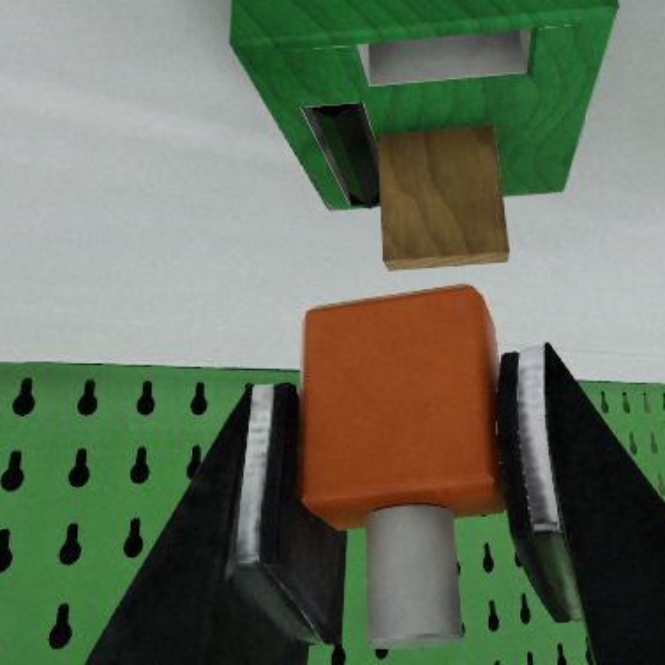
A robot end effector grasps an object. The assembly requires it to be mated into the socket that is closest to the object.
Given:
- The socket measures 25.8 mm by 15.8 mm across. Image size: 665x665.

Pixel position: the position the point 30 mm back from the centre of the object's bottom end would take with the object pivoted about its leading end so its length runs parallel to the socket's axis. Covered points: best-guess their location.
(413, 577)
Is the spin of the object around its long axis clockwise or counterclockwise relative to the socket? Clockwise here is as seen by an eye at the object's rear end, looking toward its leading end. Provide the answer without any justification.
Counterclockwise
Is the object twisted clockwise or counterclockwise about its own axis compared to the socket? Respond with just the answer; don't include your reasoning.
Counterclockwise
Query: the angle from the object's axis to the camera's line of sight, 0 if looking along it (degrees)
67°
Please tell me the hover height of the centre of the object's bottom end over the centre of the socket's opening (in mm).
36.5 mm
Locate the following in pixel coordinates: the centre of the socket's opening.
(446, 62)
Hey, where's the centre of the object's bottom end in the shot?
(399, 310)
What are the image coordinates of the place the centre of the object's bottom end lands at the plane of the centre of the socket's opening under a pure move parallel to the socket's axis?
(386, 66)
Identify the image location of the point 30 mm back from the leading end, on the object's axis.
(412, 575)
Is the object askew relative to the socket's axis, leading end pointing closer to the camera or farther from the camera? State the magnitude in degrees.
Farther, 14°
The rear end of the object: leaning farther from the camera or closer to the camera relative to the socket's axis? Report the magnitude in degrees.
Closer, 14°
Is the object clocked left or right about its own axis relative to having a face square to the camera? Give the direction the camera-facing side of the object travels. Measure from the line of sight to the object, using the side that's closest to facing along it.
Left
